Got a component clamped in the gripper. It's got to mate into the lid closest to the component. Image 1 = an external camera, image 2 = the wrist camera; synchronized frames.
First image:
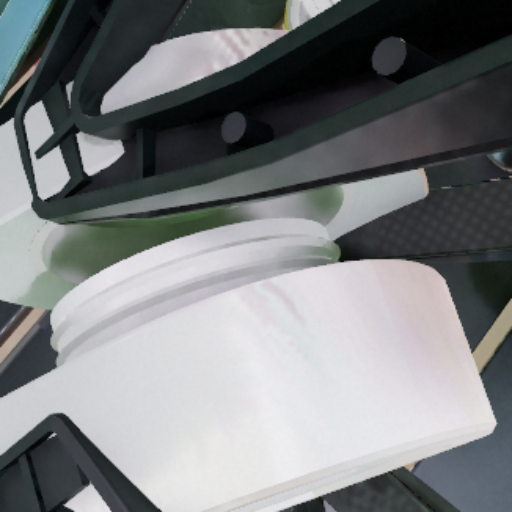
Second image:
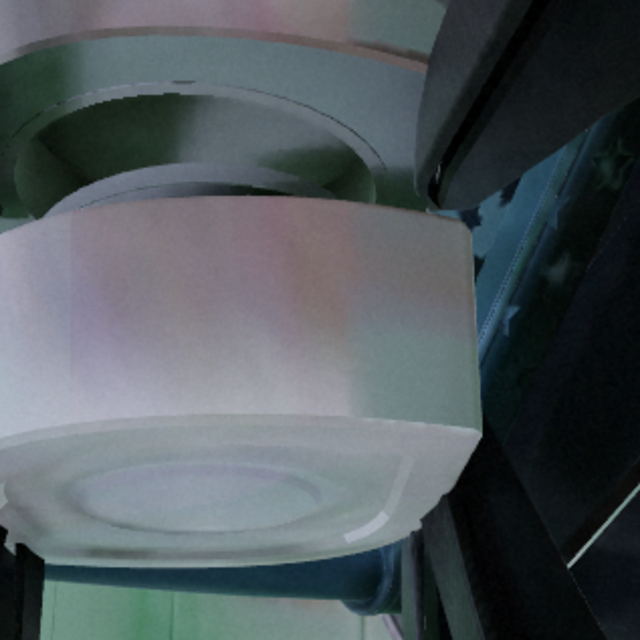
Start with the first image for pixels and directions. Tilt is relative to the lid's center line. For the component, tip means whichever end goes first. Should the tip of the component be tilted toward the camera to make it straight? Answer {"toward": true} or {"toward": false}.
{"toward": false}
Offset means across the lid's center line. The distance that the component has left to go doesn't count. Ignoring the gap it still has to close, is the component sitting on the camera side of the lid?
No
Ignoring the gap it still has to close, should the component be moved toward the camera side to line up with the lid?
Yes
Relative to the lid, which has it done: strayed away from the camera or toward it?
away
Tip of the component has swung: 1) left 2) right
1
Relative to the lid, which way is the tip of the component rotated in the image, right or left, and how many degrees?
Left, 6 degrees
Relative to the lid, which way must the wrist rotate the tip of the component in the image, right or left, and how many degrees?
Right, 6 degrees
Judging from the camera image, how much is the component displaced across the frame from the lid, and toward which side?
2 mm toward the left
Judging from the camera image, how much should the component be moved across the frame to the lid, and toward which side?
2 mm toward the right
